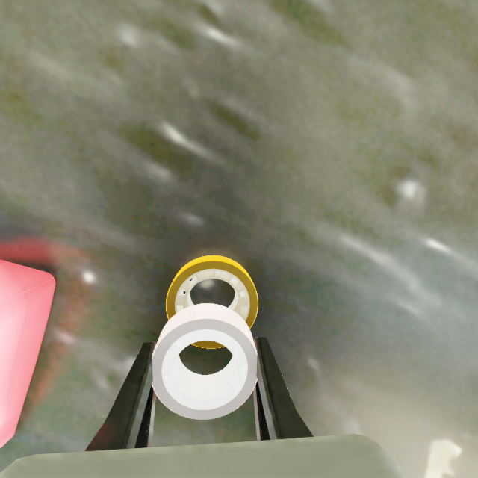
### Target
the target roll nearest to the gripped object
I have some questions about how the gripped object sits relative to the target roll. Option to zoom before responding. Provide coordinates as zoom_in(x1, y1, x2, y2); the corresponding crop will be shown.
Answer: zoom_in(50, 180, 340, 470)
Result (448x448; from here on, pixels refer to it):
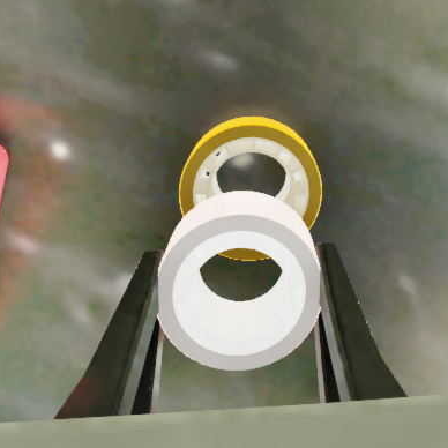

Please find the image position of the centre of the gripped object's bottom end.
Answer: (241, 261)

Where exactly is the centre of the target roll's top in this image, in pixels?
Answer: (251, 193)

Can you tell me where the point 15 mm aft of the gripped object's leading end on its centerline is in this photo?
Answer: (240, 289)

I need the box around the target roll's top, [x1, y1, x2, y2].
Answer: [179, 123, 321, 261]

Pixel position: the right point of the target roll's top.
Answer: (322, 194)

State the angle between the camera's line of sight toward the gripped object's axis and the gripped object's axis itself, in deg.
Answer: 28 deg

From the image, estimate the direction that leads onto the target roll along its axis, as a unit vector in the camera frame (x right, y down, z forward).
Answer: [-0.09, -0.12, 0.99]

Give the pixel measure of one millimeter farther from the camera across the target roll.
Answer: 3.2

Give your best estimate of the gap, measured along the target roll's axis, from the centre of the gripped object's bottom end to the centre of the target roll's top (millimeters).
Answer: 2 mm

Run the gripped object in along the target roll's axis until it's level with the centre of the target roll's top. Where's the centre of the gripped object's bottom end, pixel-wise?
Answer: (241, 257)

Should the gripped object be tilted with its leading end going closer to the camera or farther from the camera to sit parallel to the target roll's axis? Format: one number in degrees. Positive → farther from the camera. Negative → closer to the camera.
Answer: 0

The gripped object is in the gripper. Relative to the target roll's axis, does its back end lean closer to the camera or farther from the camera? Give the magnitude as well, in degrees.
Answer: 0 deg

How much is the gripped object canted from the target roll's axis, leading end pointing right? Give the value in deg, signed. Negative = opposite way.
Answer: 0

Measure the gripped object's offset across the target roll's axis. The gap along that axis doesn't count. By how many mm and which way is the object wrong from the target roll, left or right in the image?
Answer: 2 mm left

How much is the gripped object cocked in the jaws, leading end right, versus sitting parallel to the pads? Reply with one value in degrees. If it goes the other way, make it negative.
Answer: 0

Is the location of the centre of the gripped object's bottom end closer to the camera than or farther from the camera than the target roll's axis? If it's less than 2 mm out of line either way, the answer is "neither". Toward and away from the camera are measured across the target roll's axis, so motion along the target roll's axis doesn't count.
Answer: farther

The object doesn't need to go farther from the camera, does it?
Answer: No, it doesn't.
